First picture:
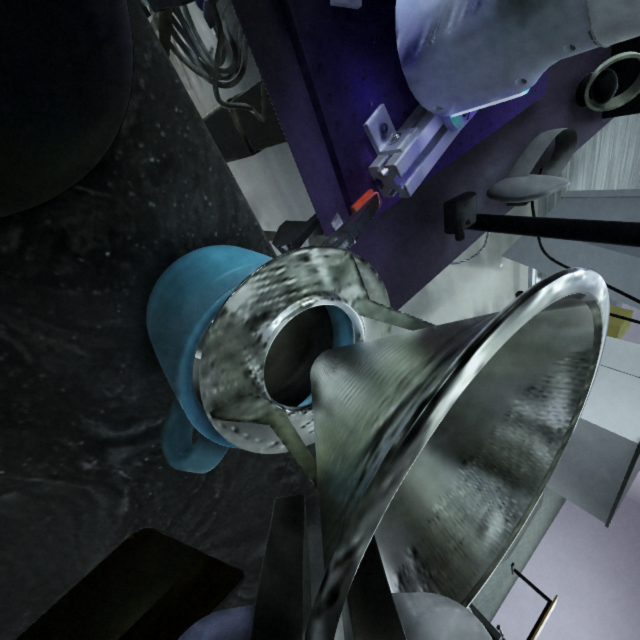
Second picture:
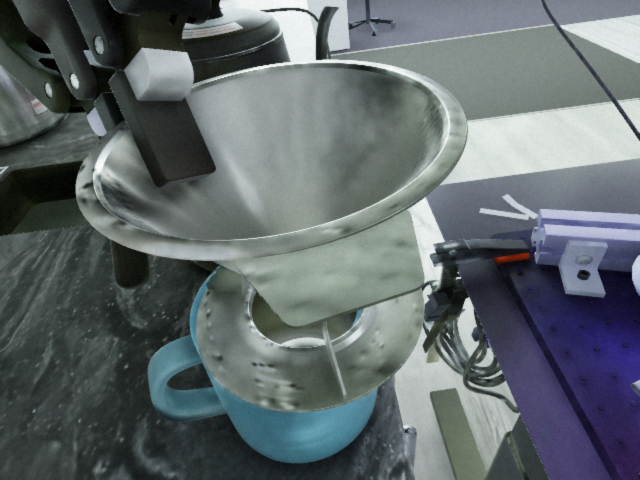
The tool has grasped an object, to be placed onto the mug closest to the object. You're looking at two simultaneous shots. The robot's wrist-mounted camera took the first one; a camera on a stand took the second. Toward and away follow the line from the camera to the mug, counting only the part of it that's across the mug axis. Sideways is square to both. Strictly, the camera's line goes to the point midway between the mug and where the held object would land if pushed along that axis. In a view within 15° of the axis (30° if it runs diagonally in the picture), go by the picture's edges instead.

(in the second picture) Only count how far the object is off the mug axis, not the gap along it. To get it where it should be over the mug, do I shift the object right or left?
left

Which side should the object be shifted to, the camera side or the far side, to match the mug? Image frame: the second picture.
The far side, 8.1 mm.

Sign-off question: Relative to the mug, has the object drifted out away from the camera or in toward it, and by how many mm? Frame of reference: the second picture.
In toward the camera, 8.1 mm
